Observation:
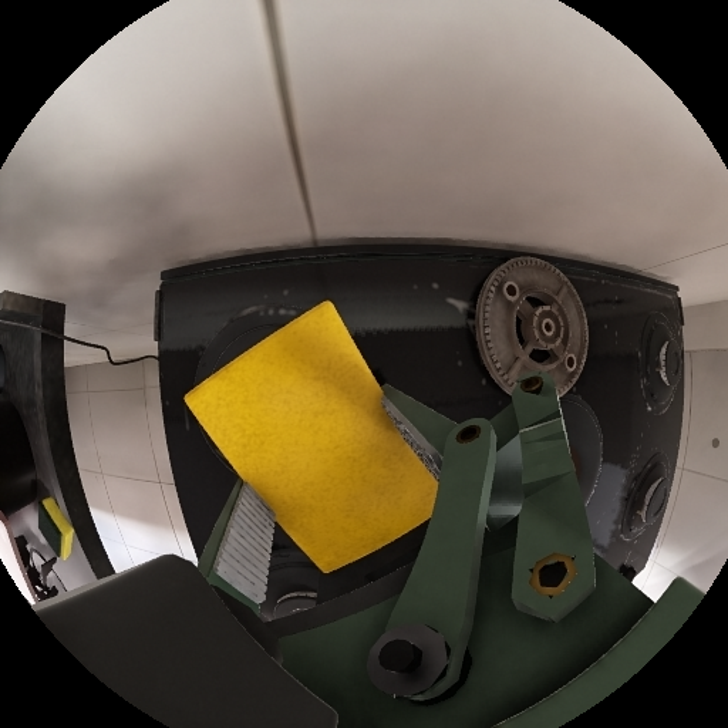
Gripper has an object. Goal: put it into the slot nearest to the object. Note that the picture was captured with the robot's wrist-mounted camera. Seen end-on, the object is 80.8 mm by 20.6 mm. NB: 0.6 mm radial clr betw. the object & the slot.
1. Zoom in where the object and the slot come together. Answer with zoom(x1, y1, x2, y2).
zoom(170, 250, 560, 640)
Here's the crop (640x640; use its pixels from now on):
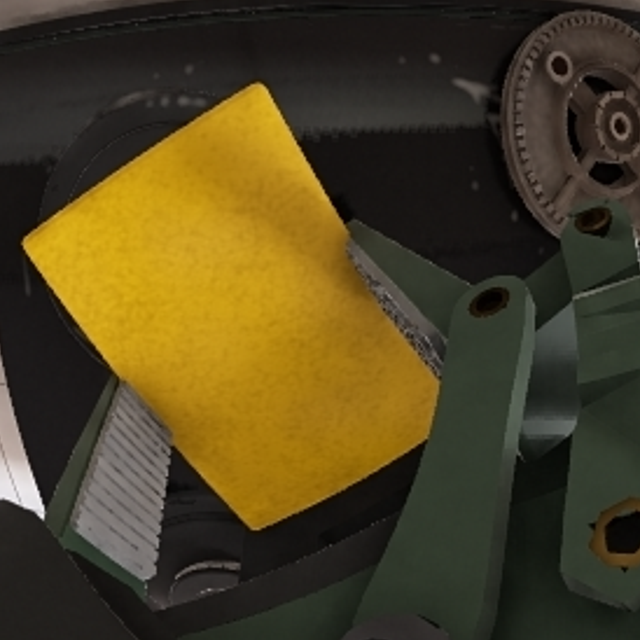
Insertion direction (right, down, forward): [0.55, 0.84, 0.03]

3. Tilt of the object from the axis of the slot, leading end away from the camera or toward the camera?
Away

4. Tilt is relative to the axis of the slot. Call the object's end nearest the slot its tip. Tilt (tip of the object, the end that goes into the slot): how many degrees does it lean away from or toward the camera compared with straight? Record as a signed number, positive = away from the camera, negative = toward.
5°
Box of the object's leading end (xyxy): [253, 389, 465, 535]
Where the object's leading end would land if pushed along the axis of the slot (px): (388, 507)
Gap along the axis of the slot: 25 mm
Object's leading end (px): (352, 465)
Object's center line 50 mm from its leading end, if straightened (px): (265, 355)
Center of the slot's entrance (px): (418, 499)
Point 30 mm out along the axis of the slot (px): (375, 446)

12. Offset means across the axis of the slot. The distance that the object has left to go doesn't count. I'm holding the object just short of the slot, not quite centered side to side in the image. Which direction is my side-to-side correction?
Rightward.

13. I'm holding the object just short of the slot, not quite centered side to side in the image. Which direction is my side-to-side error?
Leftward.

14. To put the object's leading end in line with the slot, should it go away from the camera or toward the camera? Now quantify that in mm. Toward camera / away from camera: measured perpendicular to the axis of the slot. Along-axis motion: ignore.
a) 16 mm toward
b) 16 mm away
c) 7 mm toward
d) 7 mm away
c
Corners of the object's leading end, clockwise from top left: (253, 498), (443, 389), (465, 416), (254, 535)
